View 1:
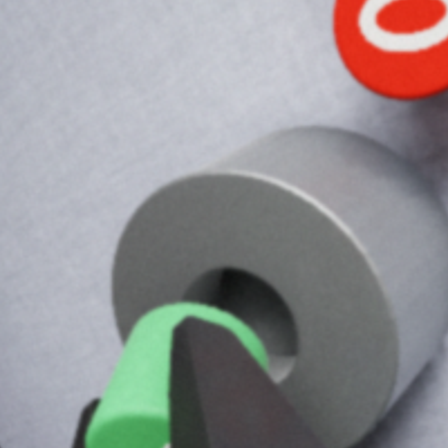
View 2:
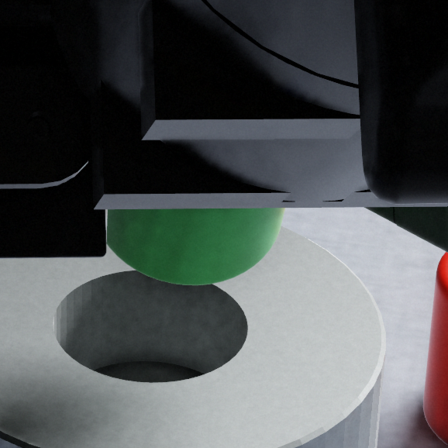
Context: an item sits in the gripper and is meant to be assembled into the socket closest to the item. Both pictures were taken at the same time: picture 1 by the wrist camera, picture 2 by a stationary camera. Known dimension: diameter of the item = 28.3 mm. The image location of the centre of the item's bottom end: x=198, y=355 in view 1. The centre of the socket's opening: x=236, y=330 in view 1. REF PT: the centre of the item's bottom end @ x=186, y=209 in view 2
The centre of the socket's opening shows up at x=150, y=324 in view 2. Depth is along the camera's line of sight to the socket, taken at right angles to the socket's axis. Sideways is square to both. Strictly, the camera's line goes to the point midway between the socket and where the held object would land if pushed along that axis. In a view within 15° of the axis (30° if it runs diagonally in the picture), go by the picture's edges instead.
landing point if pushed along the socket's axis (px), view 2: x=181, y=320
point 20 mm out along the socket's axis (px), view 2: x=153, y=214
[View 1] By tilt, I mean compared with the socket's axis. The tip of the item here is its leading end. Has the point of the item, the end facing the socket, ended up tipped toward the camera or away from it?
Away from it
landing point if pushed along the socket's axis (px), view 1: x=248, y=316
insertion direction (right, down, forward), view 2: [0.01, 0.81, 0.58]
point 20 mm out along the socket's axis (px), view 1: x=187, y=369
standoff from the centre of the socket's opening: 20.2 mm
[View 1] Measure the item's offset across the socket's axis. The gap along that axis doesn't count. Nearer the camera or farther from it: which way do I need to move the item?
Farther from it.
